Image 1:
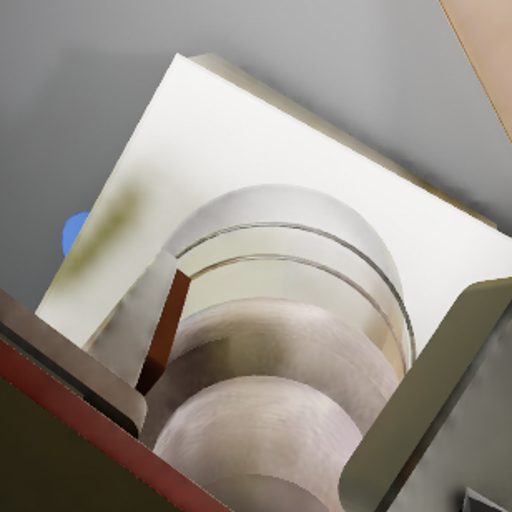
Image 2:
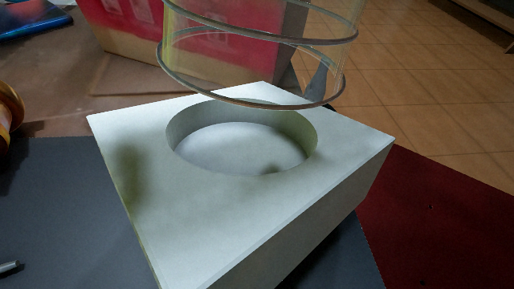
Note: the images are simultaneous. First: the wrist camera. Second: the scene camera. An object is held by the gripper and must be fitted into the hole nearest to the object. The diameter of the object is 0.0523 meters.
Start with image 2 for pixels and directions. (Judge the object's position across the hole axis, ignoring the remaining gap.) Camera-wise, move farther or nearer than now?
Farther

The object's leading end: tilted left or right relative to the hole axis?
Left

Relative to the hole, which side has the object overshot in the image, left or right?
Right

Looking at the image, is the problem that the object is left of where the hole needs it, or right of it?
It's right of it.

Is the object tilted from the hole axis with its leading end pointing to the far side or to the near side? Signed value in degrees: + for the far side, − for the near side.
8.6
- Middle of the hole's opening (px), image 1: (274, 314)
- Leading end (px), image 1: (271, 358)
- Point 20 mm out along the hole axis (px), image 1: (283, 335)
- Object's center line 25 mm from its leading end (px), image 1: (266, 415)
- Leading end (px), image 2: (255, 61)
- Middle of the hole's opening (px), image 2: (243, 125)
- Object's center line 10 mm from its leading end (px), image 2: (261, 23)
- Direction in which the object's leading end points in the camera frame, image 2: [-0.16, 0.73, 0.67]
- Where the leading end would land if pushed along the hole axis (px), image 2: (250, 131)
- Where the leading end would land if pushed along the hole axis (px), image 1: (262, 331)
